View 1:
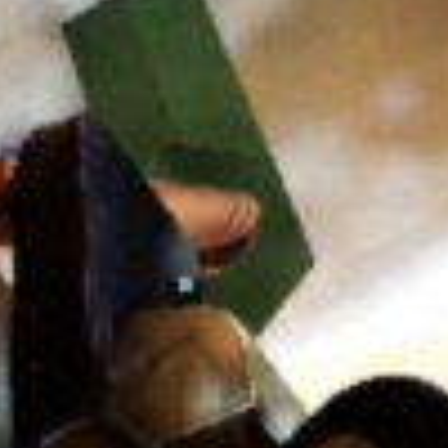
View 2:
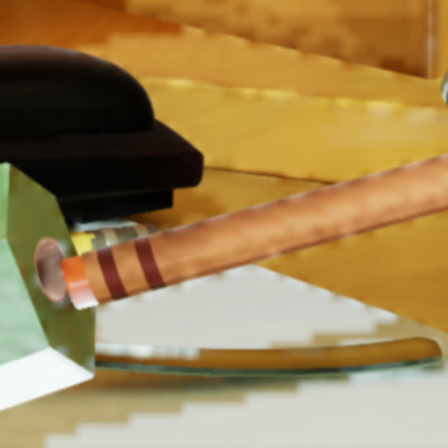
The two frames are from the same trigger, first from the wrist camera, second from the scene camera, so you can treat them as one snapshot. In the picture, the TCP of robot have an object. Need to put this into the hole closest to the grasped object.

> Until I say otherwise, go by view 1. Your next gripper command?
Tilt the object's rear end 16° to the right, pivoting on its leading end. Shift the object 2.2 mm to the left and 3.1 mm toward the bottom of the picture. Then guide it straight in.
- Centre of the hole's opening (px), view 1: (206, 243)
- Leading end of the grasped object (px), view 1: (221, 220)
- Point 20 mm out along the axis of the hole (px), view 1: (197, 244)
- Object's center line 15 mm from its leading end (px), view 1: (184, 217)
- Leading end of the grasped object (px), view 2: (66, 285)
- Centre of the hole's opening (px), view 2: (52, 269)
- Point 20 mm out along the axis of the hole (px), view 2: (192, 219)
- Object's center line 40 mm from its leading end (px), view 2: (366, 203)
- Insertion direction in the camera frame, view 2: [-0.91, 0.33, 0.25]
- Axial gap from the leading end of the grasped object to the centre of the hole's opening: 2.0 mm
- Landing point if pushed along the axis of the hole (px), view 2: (52, 290)
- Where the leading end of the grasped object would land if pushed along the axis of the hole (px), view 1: (222, 220)
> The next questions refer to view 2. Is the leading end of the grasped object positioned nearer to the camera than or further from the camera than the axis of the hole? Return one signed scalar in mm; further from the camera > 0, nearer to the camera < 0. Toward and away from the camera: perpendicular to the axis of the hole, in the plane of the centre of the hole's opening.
-2.8
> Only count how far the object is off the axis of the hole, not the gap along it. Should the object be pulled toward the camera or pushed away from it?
pushed
